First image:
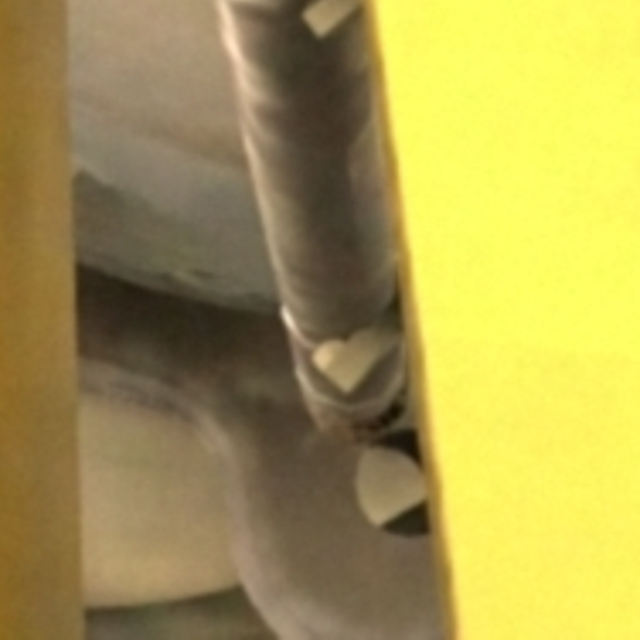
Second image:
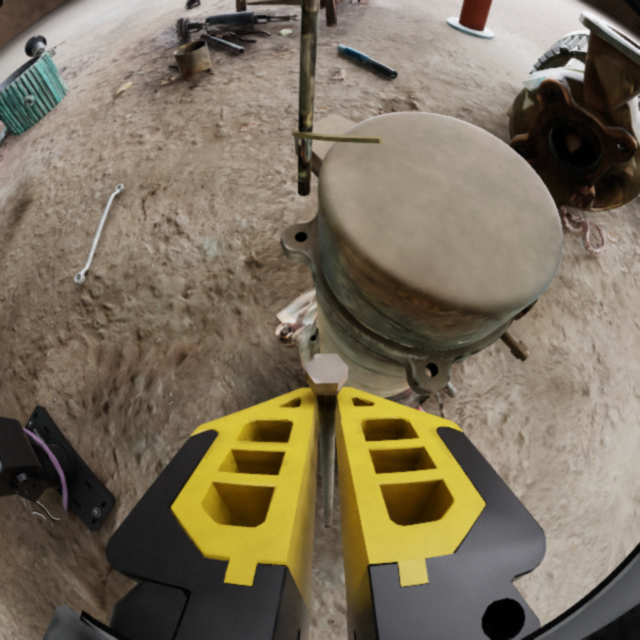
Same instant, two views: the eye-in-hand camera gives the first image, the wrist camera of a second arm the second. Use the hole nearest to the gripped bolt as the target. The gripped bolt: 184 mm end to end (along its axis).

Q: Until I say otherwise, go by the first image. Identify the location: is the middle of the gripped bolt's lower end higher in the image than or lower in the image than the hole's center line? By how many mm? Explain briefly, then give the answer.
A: Leading end at (356, 392), hole at (408, 482)
Gap along the axis ≈ 24.2 mm
Pushed straight in, it lands at (288, 441)
Its miss has a component of 39.4 px toward the top of the picture
Scale that way ≈ 18.44 px/mm
Offset = 39.4 / 18.44 = 2.1 mm
=> Higher, 2.1 mm

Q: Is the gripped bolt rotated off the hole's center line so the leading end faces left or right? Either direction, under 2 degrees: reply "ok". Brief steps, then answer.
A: Leading end at (356, 392)
50 mm back along its center line: (320, 186)
If it were straight, that would be at (544, 258)
The difference has a component of 219.4 px left
At about 23.74 px/mm, that's 219.4 / 23.74 = 9.2 mm
Its back end leans asin(9.2 / 50) = 11° that way, so its leading end points right
=> Right

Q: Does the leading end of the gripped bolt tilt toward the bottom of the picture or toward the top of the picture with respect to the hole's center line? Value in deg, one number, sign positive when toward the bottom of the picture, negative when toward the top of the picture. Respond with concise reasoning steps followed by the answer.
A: Leading end at (356, 392)
50 mm back along its center line: (320, 186)
If it were straight, that would be at (544, 258)
The difference has a component of 70.7 px toward the top of the picture
At about 24.25 px/mm, that's 70.7 / 24.25 = 2.9 mm
Its back end leans asin(2.9 / 50) = 3° that way, so its leading end points toward the bottom of the picture
=> 3

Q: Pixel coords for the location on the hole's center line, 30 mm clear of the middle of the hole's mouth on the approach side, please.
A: (508, 425)

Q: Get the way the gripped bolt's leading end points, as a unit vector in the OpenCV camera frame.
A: [0.05, 0.38, 0.92]

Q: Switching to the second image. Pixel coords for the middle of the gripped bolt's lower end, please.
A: (303, 193)

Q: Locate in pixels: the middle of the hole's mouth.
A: (300, 237)

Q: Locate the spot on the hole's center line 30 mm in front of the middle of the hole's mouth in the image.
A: (295, 195)

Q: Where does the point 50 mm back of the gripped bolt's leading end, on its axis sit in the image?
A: (307, 81)

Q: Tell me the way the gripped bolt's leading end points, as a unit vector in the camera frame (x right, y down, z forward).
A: [-0.05, 0.50, 0.87]

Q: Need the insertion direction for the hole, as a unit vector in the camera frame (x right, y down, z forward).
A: [0.02, 0.34, 0.94]

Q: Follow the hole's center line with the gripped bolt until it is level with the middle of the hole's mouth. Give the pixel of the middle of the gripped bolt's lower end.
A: (307, 226)
